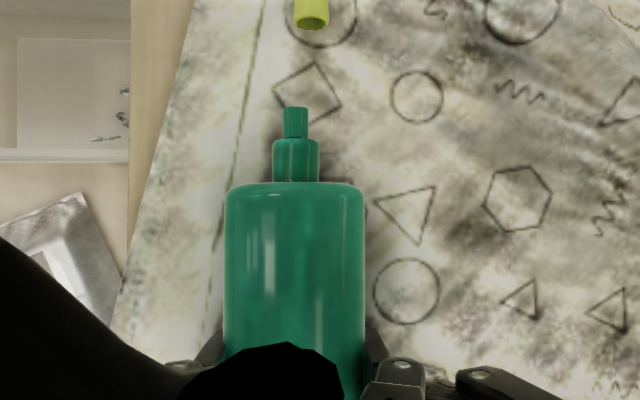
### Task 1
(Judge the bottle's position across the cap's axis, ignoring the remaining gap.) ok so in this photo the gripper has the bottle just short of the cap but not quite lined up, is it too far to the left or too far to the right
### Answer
too far to the left

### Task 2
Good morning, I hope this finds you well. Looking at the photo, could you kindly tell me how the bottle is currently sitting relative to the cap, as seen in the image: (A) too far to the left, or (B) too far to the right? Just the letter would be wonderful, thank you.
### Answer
A

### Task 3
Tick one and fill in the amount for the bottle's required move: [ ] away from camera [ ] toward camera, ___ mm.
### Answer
Toward camera, 1.6 mm
